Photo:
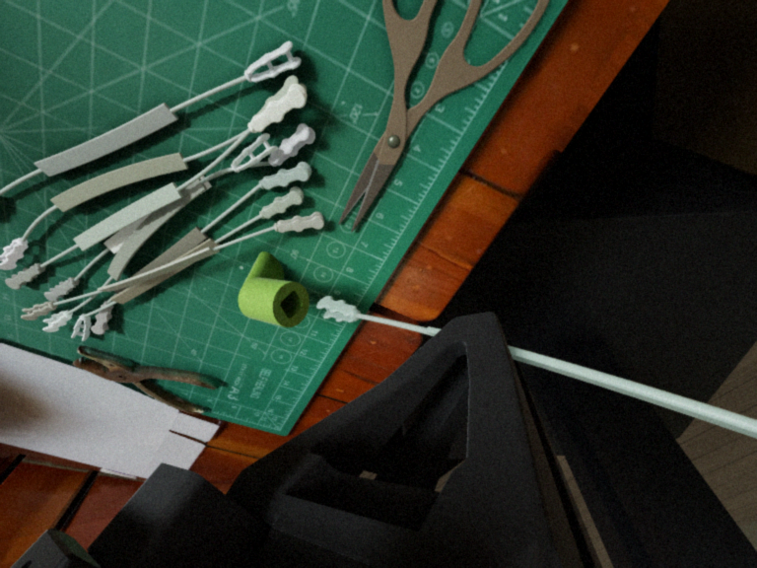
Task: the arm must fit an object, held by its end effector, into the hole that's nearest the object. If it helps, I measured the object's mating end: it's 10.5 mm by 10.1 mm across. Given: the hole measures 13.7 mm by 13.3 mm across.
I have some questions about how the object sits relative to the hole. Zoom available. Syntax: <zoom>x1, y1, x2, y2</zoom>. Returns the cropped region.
<zoom>260, 260, 380, 380</zoom>
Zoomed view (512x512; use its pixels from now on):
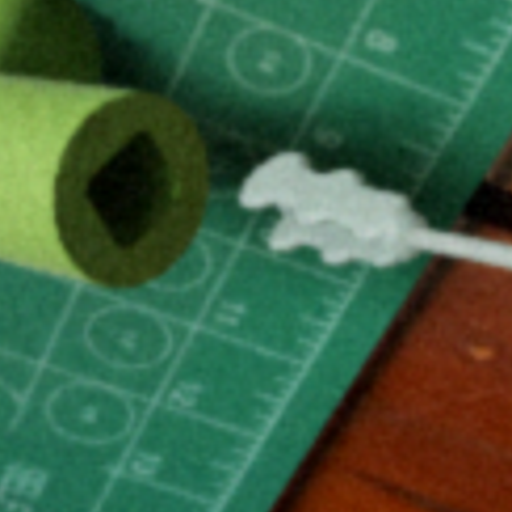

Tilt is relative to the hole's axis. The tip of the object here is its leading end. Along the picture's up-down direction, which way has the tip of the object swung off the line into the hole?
Upward

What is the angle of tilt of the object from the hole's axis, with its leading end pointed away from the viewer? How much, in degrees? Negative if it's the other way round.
+11

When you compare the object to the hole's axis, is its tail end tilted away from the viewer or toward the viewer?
Toward

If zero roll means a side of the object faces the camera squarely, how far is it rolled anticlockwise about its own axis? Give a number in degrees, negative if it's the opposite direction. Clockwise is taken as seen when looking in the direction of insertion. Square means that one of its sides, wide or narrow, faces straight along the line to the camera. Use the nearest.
-34

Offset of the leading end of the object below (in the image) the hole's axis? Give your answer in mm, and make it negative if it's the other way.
-3

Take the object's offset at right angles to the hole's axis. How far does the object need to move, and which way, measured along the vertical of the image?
3 mm toward the bottom

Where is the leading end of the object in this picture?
[271, 197]

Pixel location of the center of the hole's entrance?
[134, 190]

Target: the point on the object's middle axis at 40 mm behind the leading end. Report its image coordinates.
[457, 258]

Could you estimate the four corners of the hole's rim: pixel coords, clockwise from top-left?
[80, 187], [145, 125], [185, 193], [124, 256]

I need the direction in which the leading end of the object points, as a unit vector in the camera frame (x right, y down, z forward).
[-0.65, -0.13, 0.75]

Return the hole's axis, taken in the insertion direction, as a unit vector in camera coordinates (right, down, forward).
[-0.79, -0.09, 0.61]

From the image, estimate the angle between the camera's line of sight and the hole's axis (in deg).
39°

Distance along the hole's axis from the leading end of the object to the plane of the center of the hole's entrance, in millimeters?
28 mm

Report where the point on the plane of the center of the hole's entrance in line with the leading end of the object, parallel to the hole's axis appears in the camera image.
[139, 173]
